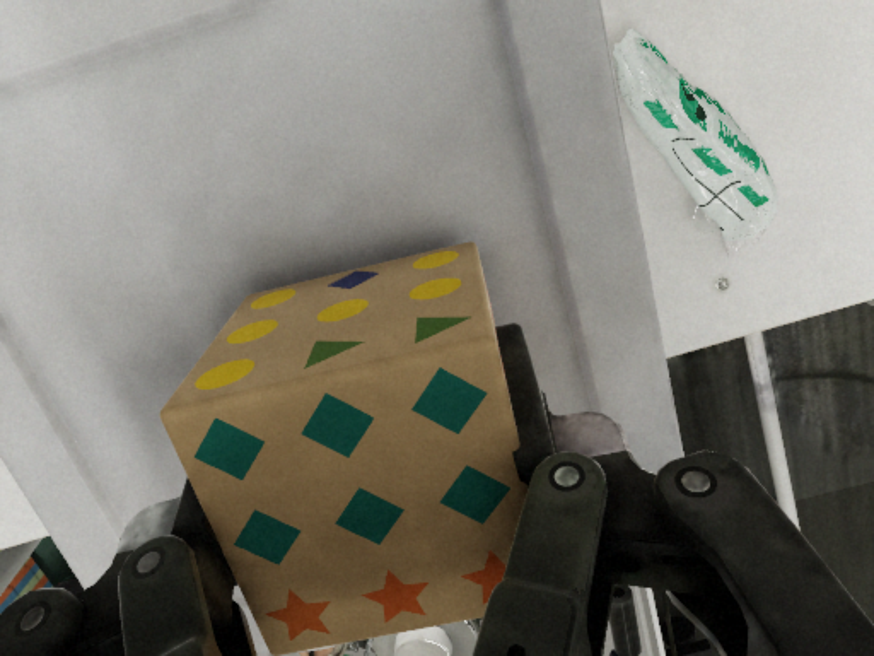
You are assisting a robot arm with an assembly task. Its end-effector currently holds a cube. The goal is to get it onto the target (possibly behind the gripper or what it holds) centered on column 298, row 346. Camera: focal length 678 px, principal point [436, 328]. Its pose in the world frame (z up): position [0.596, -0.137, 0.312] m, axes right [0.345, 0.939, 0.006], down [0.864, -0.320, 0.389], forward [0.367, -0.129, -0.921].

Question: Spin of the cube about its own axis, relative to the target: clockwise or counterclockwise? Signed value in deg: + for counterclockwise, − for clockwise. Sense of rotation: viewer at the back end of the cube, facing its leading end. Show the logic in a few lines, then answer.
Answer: Across its leading end, its midline runs from [283, 395] to [500, 346]
Matched to the target, that would run from [285, 399] to [499, 342]
So it's rolled about 2° clockwise
=> -2
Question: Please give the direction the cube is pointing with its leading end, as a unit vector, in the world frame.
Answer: [0.00, 0.01, -1.00]
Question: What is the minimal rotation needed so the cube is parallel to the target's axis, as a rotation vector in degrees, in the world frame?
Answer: [0, 0, 0]
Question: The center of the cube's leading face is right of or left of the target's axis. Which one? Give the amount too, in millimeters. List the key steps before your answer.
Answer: Leading end at [390, 371], target at [298, 346]
Gap along the axis ≈ 2.8 mm
Pushed straight on, it lands at [390, 366]
Its miss has a component of 94.5 px right
Scale that way ≈ 3.9 px/mm
Offset = 94.5 / 3.9 = 24.2 mm
=> 24.2 mm right
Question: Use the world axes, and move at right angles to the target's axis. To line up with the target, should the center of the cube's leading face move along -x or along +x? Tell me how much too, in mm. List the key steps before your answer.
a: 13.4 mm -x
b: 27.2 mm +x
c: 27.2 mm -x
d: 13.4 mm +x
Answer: Move right ≈ -24.2 mm, along [0.60, 0.80, 0.00]
Move farther from the camera ≈ 1.4 mm, along [0.80, -0.60, 0.00]
x: -24.2 × 0.6 + 1.4 × 0.8 = -13.4 mm
=> a
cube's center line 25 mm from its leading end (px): [383, 421]
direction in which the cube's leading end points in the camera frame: [0.00, -0.39, 0.92]
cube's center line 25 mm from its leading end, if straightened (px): [383, 421]
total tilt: 0°
